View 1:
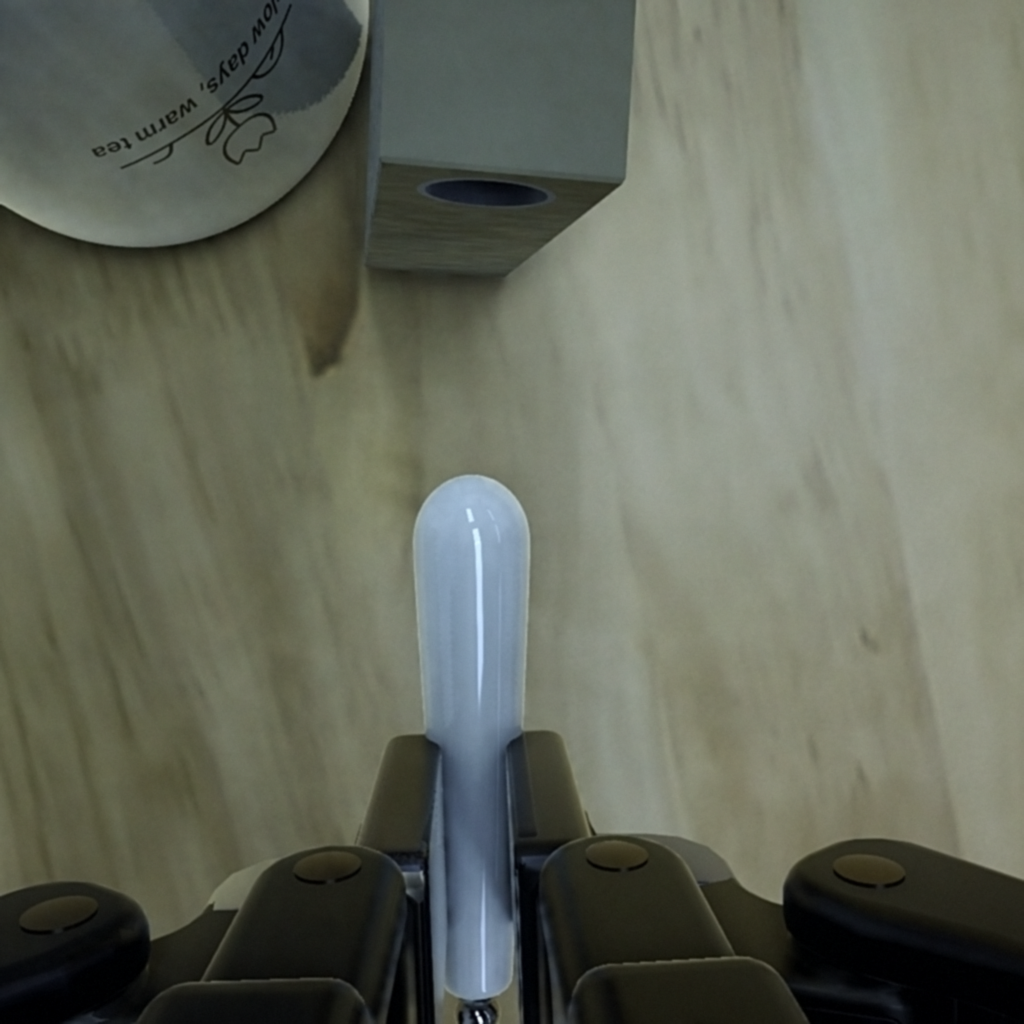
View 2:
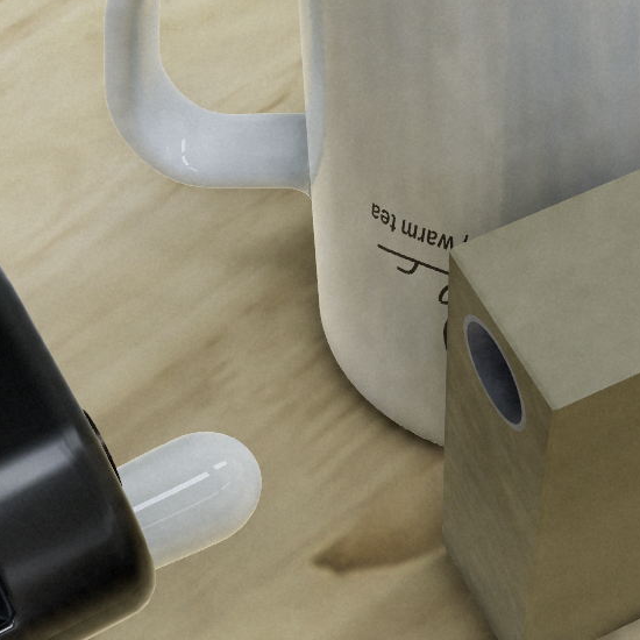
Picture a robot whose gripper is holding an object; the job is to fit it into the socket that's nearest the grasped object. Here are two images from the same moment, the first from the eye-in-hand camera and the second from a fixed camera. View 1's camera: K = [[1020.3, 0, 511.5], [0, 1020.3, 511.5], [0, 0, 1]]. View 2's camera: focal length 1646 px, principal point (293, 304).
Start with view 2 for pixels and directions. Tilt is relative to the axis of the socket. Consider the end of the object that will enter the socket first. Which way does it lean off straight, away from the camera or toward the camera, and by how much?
Away from the camera, 4.0°

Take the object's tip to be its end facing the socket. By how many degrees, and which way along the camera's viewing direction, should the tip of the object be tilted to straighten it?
4.0° toward the camera

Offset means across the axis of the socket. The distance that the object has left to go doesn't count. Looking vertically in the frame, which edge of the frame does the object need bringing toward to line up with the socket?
The bottom edge

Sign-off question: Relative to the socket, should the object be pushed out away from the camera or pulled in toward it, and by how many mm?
Out away from the camera, 1.8 mm

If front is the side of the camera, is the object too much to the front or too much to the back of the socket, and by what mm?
Too much to the front, 1.8 mm.

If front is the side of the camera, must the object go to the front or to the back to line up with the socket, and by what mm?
To the back, 1.8 mm.
